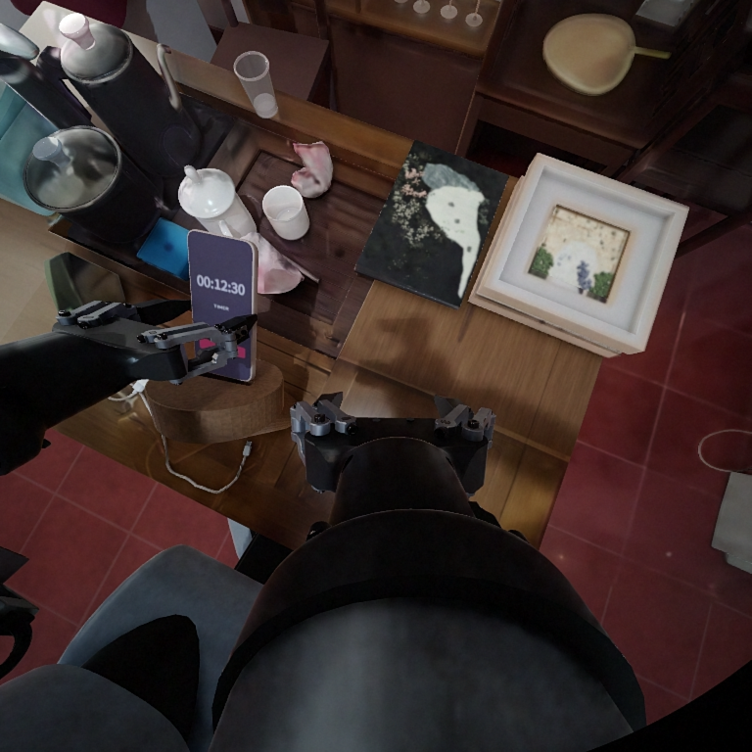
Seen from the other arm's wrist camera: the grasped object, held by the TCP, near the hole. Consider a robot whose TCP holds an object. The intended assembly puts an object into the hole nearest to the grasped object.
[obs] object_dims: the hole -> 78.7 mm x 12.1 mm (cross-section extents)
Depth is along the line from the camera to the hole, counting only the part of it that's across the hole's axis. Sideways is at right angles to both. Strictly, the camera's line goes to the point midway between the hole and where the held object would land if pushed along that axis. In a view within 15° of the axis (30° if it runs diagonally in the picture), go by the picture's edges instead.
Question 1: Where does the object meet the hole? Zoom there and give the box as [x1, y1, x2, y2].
[130, 190, 380, 440]
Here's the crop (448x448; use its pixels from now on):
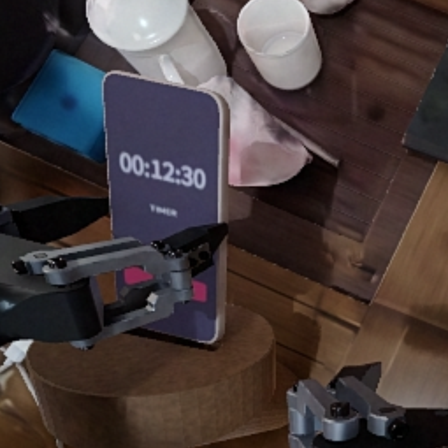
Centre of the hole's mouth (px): x=166, y=337
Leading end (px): x=171, y=333
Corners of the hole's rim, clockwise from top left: x=105, y=329, x=119, y=322, x=224, y=344, x=214, y=352
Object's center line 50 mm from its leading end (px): x=170, y=265
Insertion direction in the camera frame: [-0.16, 0.89, 0.42]
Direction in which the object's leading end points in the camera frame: [-0.20, 0.92, 0.34]
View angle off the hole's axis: 63°
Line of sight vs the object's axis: 67°
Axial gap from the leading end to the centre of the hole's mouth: 1 mm
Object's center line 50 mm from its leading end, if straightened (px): x=163, y=266
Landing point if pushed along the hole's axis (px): x=171, y=334
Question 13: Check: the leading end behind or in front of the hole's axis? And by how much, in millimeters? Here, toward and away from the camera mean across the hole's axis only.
Unclear from this view: probably between 1 mm behind and 13 mm behind. I'd look again from closer, or from another side.
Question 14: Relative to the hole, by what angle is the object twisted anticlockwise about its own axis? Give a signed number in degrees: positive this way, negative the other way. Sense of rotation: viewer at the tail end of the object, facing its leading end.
-1
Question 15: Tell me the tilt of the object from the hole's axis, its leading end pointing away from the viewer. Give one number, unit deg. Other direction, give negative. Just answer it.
-3
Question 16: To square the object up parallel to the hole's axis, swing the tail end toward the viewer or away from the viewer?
Toward
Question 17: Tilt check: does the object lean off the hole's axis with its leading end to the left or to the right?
Left
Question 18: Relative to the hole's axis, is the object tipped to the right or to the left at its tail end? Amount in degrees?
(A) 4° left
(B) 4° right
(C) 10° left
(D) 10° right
B
